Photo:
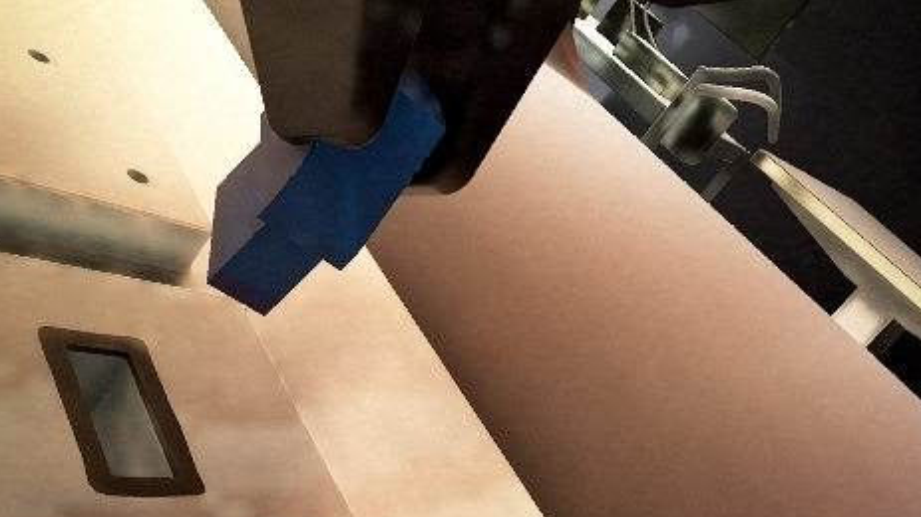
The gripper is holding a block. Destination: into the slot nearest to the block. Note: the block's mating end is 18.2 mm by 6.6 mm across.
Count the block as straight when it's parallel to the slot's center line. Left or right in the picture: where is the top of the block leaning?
Right

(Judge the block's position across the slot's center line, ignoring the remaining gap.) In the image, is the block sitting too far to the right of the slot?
Yes

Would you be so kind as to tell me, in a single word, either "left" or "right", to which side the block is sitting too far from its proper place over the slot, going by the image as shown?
right

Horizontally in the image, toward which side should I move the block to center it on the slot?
The left.

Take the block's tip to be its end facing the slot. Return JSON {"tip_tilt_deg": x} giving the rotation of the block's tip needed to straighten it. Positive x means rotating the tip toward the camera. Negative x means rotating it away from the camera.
{"tip_tilt_deg": 2}

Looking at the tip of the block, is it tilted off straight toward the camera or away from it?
Away

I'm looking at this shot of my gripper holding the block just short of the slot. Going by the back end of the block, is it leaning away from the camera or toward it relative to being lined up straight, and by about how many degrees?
Toward the camera, 2°

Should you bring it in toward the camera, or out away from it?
In toward the camera

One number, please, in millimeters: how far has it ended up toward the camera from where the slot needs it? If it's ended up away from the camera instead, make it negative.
-3.8 mm

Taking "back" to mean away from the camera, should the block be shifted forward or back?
forward

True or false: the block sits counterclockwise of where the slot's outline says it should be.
False.
